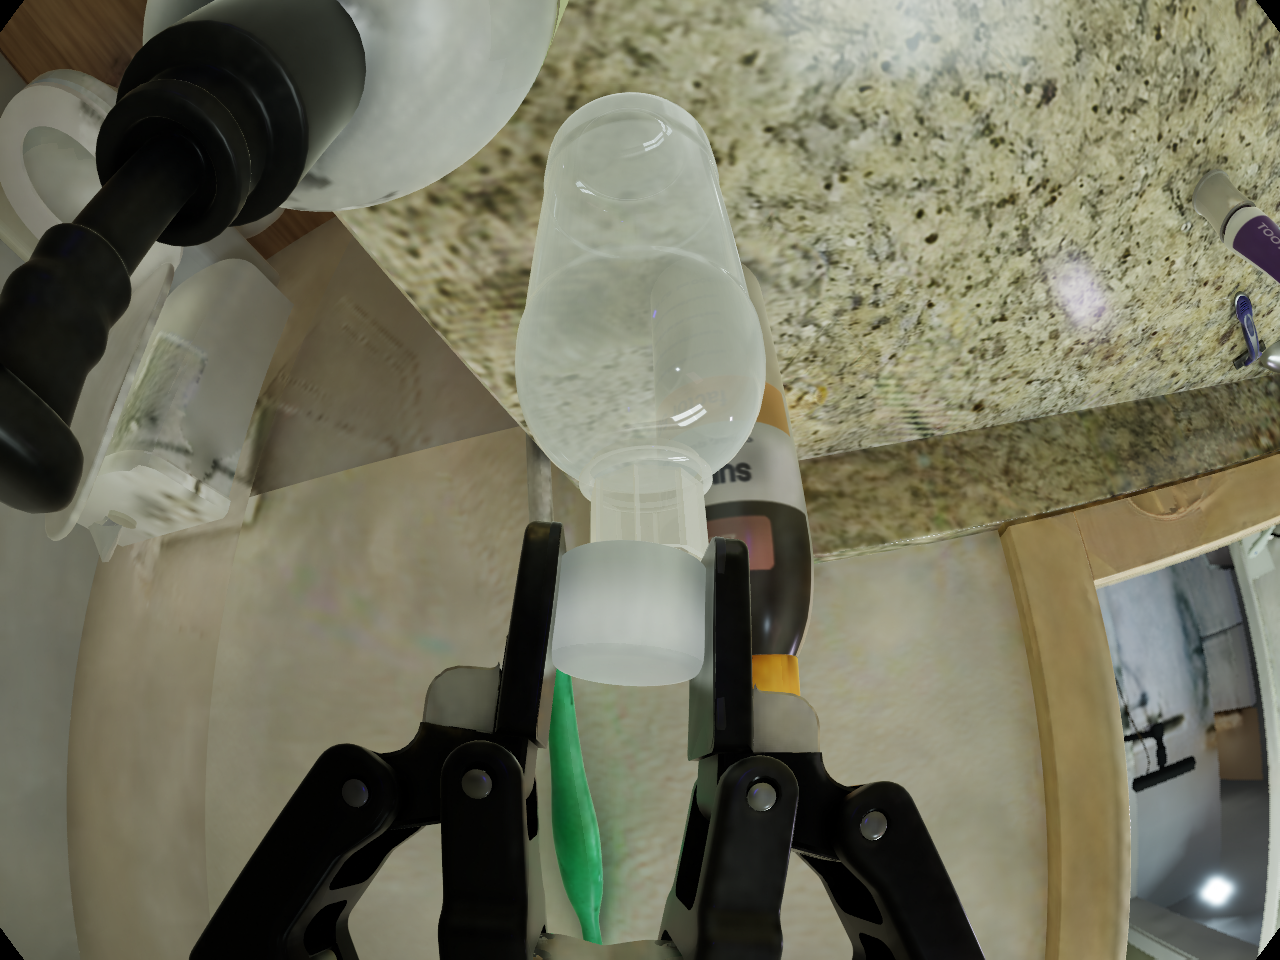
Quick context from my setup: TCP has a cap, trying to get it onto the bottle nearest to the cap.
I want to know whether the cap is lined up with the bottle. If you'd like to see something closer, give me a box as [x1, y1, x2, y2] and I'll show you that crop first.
[530, 530, 790, 790]
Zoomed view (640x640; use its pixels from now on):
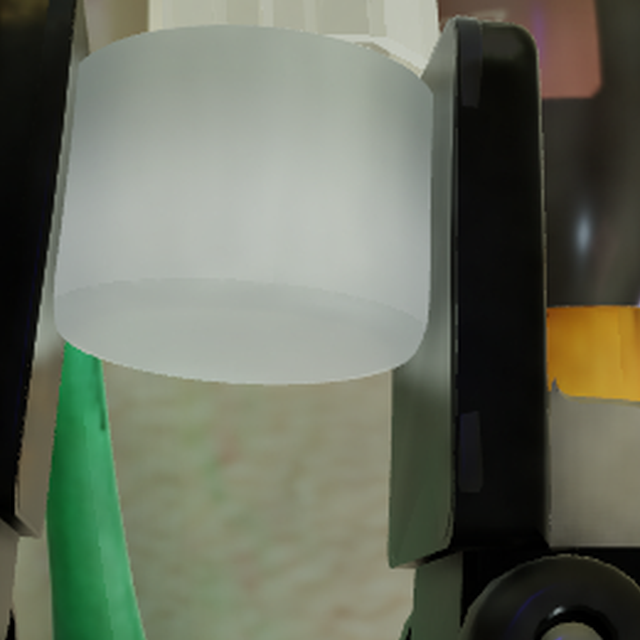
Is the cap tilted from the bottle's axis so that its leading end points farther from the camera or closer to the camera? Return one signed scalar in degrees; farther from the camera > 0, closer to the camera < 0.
6
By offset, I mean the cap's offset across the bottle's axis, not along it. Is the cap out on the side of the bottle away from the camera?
No
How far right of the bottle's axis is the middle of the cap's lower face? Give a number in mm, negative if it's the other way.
-3
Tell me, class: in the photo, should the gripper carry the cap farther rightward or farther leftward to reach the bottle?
It should carry it farther rightward.
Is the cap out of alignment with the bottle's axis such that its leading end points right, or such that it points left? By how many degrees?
5° right
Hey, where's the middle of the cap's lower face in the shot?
(251, 109)
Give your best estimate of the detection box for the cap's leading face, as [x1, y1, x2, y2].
[64, 22, 438, 177]
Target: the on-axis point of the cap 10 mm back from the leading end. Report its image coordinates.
(243, 230)
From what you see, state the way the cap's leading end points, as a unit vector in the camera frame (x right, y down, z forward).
[0.05, -0.83, 0.56]
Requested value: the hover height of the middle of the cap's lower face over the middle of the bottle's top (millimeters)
3
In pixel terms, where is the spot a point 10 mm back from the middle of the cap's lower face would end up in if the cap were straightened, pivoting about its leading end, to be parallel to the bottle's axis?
(255, 234)
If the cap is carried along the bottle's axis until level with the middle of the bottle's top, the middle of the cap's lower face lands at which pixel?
(250, 77)
